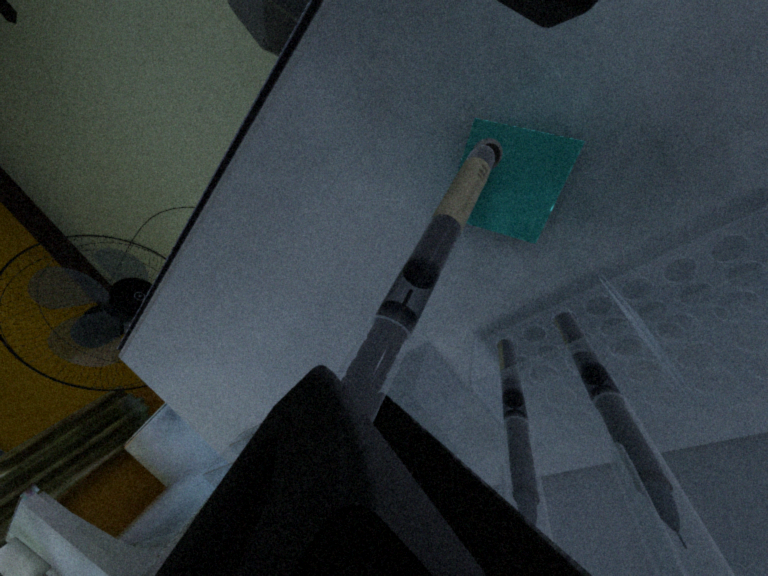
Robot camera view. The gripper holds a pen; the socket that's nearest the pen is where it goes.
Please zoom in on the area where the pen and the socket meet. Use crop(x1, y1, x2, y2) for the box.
crop(390, 60, 550, 220)
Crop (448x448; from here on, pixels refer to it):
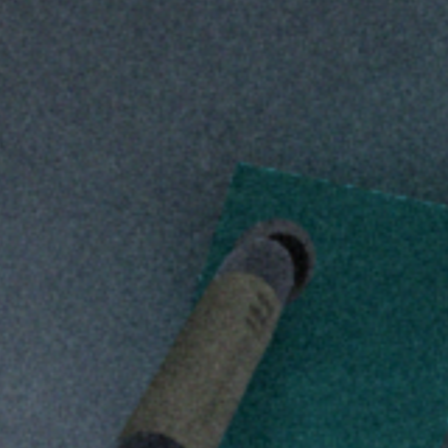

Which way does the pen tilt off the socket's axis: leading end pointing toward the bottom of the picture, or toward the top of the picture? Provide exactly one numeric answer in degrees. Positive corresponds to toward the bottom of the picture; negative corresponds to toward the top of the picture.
-28

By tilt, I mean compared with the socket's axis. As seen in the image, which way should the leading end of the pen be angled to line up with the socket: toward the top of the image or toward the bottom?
bottom

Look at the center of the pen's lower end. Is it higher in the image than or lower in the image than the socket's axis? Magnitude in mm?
0 mm

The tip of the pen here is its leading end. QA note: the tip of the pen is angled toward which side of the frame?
Right

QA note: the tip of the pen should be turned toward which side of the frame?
Left

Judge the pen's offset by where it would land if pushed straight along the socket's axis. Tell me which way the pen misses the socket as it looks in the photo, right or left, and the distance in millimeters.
Left, 1 millimeter
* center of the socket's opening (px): x=270, y=265
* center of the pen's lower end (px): x=261, y=267
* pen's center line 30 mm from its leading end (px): x=192, y=397
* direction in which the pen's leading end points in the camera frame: [0.44, -0.73, 0.52]

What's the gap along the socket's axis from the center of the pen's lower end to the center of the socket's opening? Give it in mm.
Hard to tell when looking along the axis: about 4 to 19 mm. A look from the side would settle it.
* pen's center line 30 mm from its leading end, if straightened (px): x=247, y=263
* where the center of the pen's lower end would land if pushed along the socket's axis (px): x=265, y=269
